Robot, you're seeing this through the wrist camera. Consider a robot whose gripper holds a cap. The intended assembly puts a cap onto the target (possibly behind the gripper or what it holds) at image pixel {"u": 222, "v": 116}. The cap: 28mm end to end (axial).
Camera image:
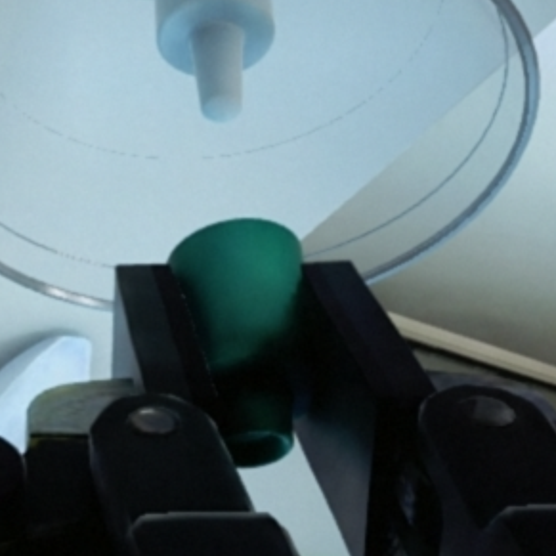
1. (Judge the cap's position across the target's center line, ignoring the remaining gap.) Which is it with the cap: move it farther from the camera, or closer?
Move it farther from the camera, 7.1 mm.
